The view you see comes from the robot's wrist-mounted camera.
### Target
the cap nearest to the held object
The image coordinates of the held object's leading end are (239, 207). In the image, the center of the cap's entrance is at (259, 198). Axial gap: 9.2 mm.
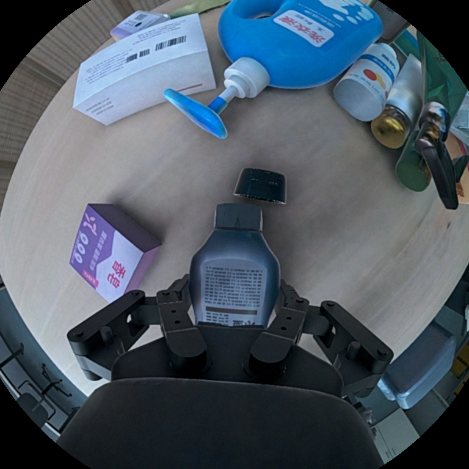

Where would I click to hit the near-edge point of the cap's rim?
(260, 197)

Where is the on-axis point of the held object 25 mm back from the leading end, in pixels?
(236, 241)

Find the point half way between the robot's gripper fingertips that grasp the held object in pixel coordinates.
(233, 288)

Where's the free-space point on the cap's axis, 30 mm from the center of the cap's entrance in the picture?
(252, 237)

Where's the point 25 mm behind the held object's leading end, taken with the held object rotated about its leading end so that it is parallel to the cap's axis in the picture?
(233, 240)

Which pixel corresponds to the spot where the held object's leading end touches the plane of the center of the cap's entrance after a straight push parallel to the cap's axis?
(241, 195)

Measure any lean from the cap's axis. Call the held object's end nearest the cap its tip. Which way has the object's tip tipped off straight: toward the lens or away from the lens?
Away from the lens, by 12°.

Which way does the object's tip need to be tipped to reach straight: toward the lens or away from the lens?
Toward the lens, by 12°.

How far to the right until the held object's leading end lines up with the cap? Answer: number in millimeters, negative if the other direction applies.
13.7

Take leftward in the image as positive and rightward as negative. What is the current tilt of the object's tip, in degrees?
7°

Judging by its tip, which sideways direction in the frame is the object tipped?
Left
